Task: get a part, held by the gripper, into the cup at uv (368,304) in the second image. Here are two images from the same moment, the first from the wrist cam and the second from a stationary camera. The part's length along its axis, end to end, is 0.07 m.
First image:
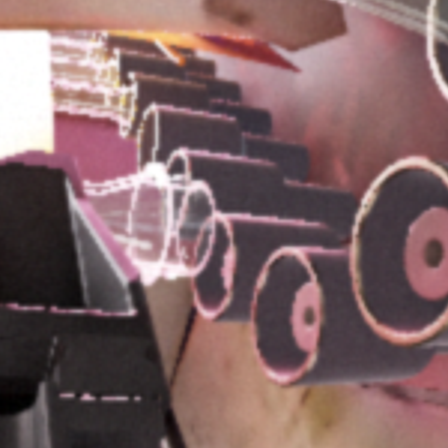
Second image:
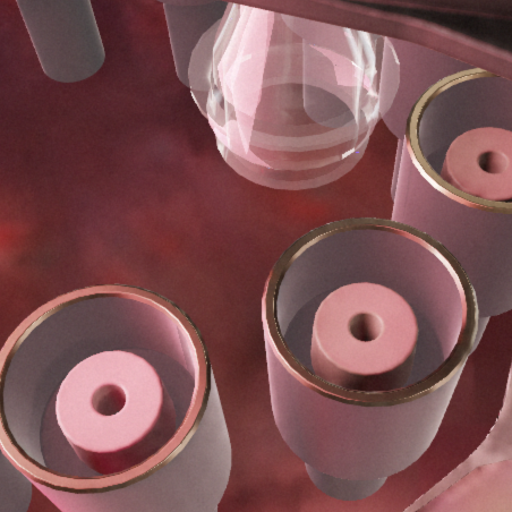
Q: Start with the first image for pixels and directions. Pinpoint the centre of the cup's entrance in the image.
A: (282, 316)
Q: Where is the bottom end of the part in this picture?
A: (194, 228)
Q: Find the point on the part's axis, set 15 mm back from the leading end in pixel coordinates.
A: (140, 223)
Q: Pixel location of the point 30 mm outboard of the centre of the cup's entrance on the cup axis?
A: (181, 313)
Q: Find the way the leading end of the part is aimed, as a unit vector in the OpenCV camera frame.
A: [0.96, 0.10, 0.26]
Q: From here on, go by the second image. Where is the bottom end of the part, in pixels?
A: (291, 130)
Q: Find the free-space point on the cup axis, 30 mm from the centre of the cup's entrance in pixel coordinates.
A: (382, 207)
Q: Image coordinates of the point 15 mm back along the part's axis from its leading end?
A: (293, 59)
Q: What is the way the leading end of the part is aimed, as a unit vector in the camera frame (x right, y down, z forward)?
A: [0.03, 0.53, 0.85]
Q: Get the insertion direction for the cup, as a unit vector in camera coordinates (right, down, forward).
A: [0.06, 0.50, 0.86]
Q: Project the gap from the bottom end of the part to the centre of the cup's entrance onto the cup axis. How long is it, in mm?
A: 27.6 mm
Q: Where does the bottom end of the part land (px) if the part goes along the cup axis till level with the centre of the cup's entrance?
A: (294, 225)
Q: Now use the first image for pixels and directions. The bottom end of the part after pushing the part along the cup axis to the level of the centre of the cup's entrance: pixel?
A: (284, 237)
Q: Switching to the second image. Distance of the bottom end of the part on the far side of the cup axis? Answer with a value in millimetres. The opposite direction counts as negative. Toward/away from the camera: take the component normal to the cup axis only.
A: 16.5
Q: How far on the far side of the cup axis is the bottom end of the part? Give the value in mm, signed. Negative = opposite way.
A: 16.5
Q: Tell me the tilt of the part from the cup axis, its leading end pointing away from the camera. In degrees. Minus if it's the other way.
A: -2
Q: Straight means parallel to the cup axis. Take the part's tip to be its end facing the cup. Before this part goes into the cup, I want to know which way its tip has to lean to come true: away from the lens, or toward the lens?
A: Away from the lens
